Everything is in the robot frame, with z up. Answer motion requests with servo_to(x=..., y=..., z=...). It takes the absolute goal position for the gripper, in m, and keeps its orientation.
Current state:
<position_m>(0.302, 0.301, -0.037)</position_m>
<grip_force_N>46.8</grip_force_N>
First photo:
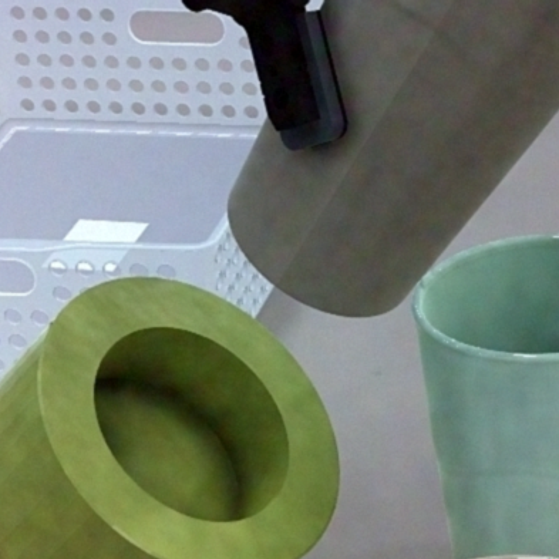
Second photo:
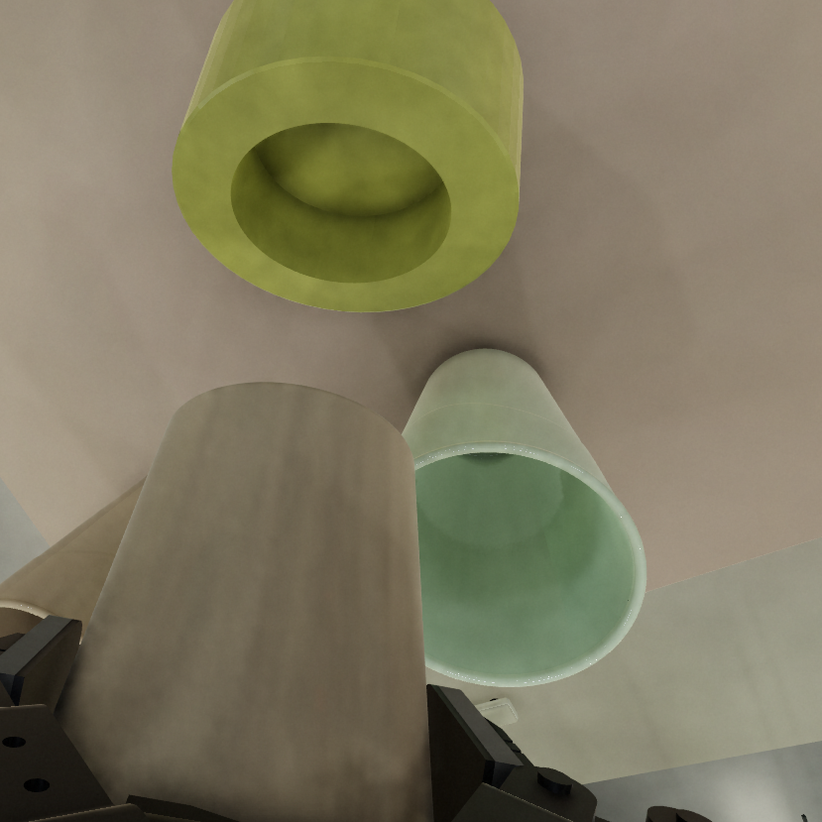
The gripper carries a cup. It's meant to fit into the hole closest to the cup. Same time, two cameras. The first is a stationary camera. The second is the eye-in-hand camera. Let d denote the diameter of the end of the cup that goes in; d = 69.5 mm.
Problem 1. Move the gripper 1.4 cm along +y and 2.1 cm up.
servo_to(x=0.302, y=0.315, z=-0.016)
